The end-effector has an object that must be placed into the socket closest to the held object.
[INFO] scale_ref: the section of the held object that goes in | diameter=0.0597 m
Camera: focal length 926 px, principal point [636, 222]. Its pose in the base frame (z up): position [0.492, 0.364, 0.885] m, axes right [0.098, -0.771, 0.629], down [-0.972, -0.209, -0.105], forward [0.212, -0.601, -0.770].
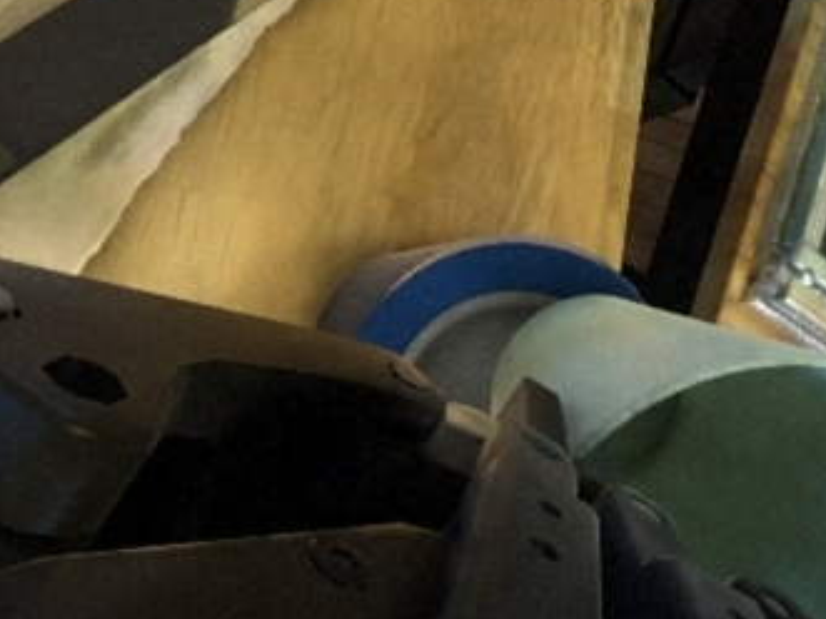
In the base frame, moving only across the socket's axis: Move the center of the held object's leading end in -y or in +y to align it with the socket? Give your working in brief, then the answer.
Move right ≈ -22.2 mm, along [0.24, -0.80, 0.55]
Move away from the camera ≈ 5.7 mm, along [-0.93, -0.35, -0.12]
y: -22.2 × -0.8 + 5.7 × -0.35 = 15.8 mm
=> +y
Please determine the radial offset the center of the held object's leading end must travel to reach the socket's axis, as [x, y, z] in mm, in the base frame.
[-10.6, 15.8, -12.8]
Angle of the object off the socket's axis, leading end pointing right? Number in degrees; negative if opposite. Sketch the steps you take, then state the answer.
Leading end at [589, 389]
50 mm back along its center line: [634, 452]
If it were straight, that would be at [605, 448]
The difference has a component of 29.0 px right
At about 4.27 px/mm, that's 29.0 / 4.27 = 6.8 mm
Its rear end leans asin(6.8 / 50) = 8° that way, so its leading end points left
=> -8
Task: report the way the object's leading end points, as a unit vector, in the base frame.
[0.30, -0.35, -0.89]
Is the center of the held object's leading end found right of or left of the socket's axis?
right
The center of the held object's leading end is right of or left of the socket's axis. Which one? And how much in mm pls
22.2 mm right
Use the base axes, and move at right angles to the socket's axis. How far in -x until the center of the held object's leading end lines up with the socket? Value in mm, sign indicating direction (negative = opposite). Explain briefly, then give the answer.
Move right ≈ -22.2 mm, along [0.24, -0.80, 0.55]
Move away from the camera ≈ 5.7 mm, along [-0.93, -0.35, -0.12]
x: -22.2 × 0.24 + 5.7 × -0.93 = -10.6 mm
=> 10.6
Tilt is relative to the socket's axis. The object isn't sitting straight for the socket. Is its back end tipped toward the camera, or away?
Away
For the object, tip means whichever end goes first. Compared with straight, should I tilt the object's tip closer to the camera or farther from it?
Farther from the camera.
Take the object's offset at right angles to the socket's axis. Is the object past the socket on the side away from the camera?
No
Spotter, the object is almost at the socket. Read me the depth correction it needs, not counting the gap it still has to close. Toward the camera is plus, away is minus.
-5.7 mm
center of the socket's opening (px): [514, 413]
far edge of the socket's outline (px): [527, 520]
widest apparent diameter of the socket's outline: 226 px
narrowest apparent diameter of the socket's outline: 216 px
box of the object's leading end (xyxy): [491, 294, 681, 483]
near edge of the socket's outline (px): [500, 304]
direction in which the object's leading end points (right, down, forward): [-0.26, -0.12, 0.96]
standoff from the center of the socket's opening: 6.5 mm
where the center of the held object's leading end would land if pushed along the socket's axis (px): [587, 383]
